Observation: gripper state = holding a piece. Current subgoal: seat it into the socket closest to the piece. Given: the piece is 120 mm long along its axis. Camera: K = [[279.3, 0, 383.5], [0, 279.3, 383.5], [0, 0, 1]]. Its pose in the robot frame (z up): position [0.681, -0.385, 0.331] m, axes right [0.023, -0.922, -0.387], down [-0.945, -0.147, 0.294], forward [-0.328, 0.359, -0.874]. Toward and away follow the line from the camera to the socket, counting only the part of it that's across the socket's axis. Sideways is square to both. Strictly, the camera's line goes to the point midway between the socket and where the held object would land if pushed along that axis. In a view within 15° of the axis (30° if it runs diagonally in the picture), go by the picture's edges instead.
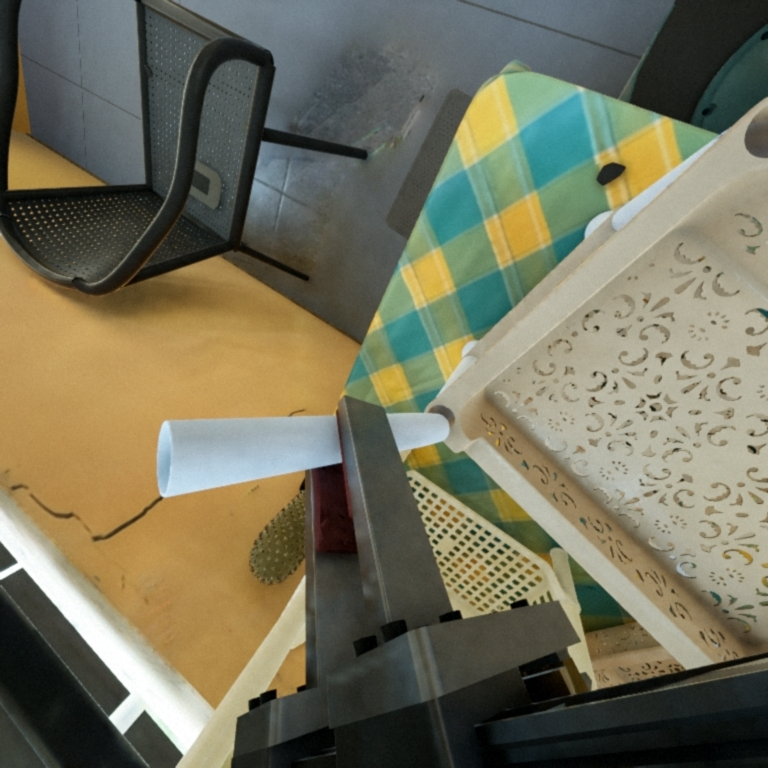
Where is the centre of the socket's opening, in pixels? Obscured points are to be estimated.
(440, 418)
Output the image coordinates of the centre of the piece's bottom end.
(437, 427)
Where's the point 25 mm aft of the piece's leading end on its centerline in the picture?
(409, 430)
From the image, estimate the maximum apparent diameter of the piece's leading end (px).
28
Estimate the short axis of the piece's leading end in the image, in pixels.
23
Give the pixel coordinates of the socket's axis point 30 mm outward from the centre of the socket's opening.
(427, 443)
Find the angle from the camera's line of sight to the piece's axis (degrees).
32.9
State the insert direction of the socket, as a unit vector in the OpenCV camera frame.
[0.39, -0.29, 0.87]
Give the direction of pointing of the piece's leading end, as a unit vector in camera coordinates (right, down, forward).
[0.69, 0.05, 0.72]
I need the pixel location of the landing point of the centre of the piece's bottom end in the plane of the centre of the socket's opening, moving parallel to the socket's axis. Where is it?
(440, 421)
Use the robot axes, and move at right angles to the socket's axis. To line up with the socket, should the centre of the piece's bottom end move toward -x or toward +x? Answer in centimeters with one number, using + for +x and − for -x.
0.23
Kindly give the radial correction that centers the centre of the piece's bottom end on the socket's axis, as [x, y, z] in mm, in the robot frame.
[2.3, 0.2, 0.0]
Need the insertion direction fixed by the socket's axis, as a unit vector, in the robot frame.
[0.00, 0.00, -1.00]
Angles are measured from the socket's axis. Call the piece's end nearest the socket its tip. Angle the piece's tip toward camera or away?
toward
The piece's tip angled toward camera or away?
away
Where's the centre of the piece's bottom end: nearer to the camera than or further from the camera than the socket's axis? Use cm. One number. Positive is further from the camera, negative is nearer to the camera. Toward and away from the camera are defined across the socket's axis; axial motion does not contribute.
0.21
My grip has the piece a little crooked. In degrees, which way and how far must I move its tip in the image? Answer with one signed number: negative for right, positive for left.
26.6°
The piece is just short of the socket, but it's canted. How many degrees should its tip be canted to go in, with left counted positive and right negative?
+26.6°
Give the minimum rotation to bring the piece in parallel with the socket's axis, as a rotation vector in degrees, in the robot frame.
[23, -16, 0]
